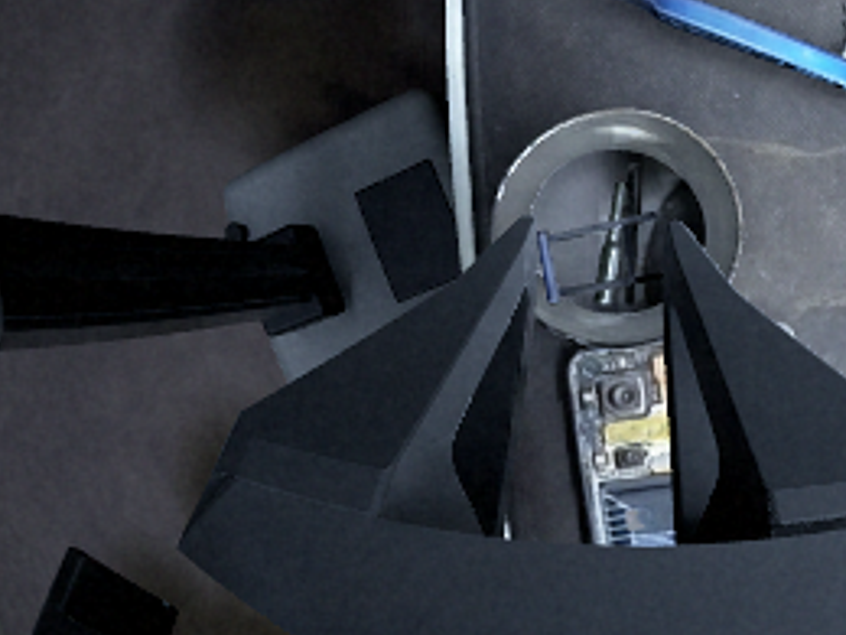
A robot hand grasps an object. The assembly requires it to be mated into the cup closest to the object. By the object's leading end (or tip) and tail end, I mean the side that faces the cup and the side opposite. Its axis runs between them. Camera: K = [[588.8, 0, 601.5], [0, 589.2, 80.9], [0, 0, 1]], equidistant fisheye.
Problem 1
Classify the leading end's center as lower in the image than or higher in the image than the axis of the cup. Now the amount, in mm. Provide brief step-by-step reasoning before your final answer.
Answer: Leading end at x=602, y=258, cup at x=616, y=229
Gap along the axis ≈ 5.2 mm
Pushed straight in, it lands at x=603, y=257
Its miss has a component of 27.6 px toward the bottom of the picture
Scale that way ≈ 4.42 px/mm
Offset = 27.6 / 4.42 = 6.2 mm
Answer: 6.2 mm lower
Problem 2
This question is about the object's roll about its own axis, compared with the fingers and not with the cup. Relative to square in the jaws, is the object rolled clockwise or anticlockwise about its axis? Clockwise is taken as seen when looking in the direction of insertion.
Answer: Anticlockwise
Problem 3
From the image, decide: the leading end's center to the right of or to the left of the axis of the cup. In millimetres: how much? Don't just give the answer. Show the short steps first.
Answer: Leading end at x=602, y=258, cup at x=616, y=229
Gap along the axis ≈ 5.2 mm
Pushed straight in, it lands at x=603, y=257
Its miss has a component of 13.1 px to the left
Scale that way ≈ 4.47 px/mm
Offset = 13.1 / 4.47 = 2.9 mm
Answer: 2.9 mm left
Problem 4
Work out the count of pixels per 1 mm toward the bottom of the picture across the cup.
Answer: 4.4
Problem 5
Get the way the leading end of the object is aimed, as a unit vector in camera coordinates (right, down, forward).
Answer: [0.01, 0.47, 0.88]
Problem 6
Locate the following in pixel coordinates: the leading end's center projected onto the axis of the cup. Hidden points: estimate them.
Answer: x=616, y=229
